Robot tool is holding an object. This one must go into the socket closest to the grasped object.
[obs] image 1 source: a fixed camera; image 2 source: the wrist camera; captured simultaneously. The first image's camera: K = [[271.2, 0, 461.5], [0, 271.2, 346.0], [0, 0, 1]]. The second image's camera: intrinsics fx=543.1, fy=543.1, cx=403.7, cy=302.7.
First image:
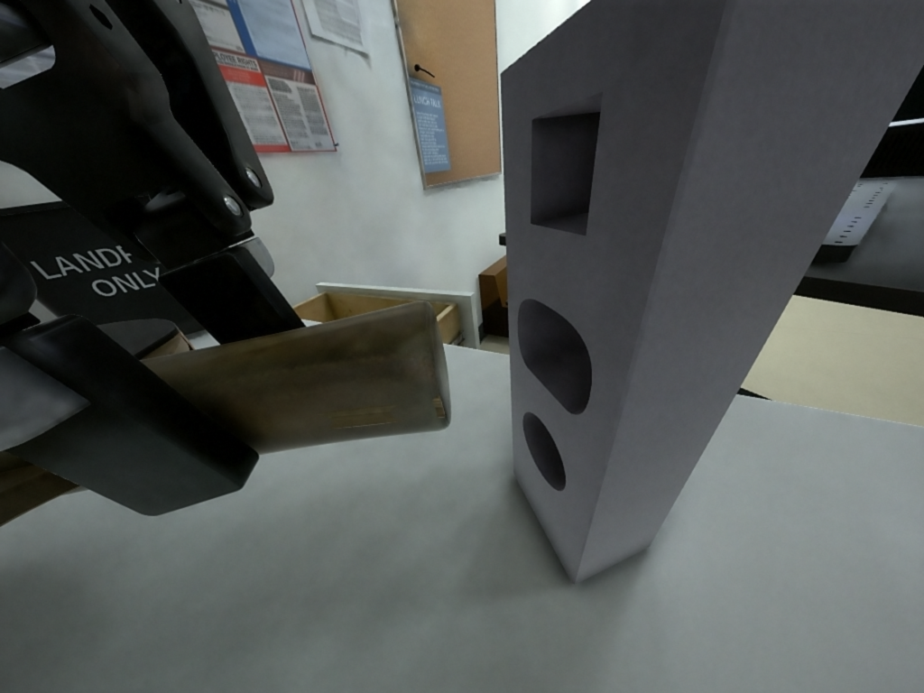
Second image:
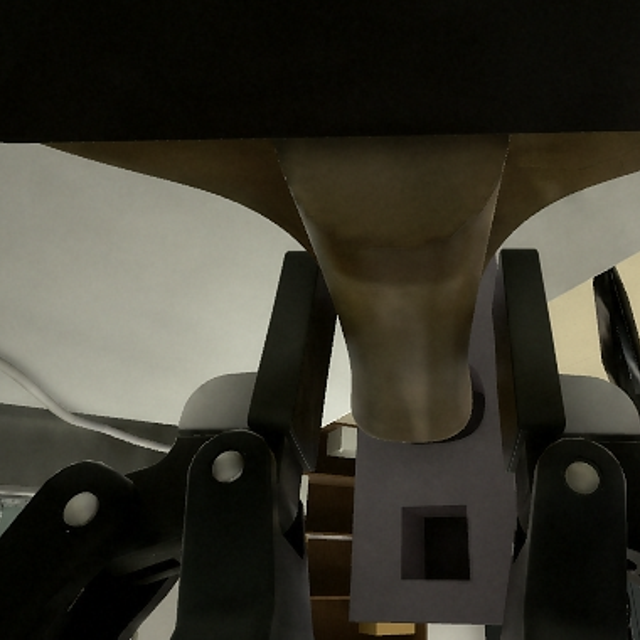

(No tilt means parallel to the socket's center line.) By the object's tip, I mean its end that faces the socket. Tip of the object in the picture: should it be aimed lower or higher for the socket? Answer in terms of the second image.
higher
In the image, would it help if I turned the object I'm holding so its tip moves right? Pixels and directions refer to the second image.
Yes
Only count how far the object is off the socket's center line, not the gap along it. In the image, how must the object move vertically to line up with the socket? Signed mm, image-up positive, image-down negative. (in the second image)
+8 mm
